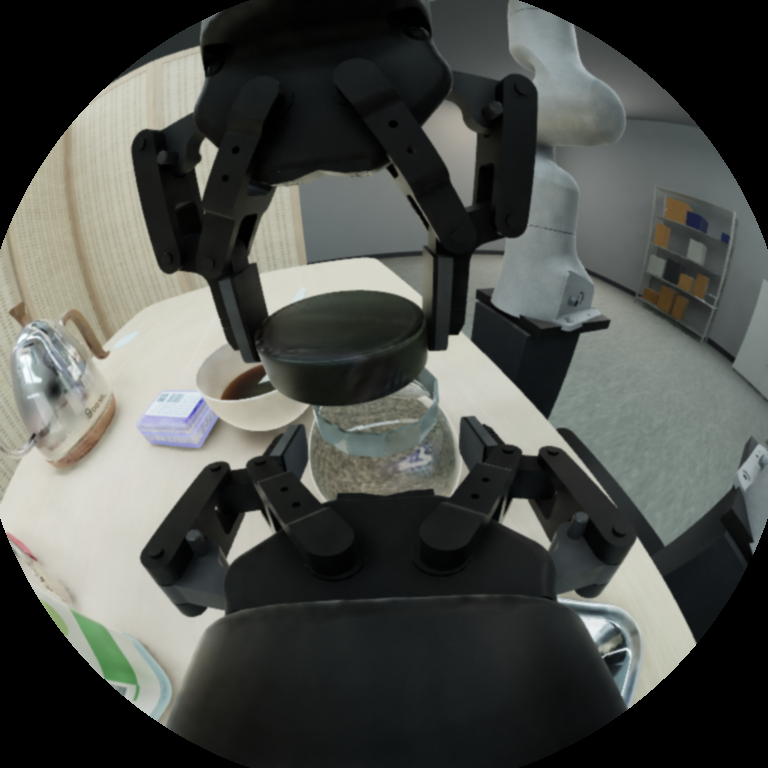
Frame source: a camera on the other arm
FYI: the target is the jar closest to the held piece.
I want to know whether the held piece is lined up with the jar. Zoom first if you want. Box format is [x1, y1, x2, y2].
[180, 210, 510, 540]
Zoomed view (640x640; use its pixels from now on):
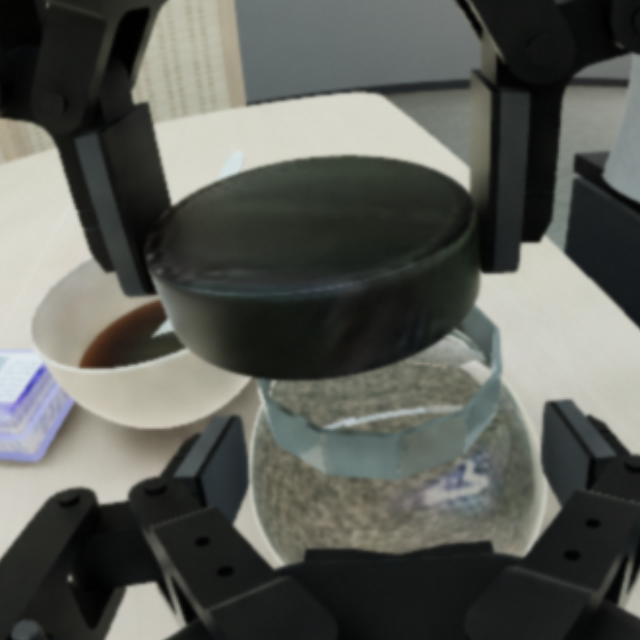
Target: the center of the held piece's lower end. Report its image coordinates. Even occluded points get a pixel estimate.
(322, 277)
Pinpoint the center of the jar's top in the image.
(376, 343)
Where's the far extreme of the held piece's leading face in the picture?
(321, 215)
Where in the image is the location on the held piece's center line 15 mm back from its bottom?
(314, 214)
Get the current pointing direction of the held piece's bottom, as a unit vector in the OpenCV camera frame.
[0.04, 0.80, 0.60]
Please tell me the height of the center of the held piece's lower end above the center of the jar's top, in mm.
20.8 mm
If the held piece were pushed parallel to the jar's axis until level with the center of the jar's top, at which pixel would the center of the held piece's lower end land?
(332, 353)
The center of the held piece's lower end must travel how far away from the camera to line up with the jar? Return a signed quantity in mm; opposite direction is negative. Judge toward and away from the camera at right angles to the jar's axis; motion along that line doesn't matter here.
2.1
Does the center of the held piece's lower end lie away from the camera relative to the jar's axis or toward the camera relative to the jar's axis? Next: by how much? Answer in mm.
toward, 2.1 mm
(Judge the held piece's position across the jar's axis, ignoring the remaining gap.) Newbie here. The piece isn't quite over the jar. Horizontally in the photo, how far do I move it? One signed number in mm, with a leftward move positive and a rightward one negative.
-10.7 mm
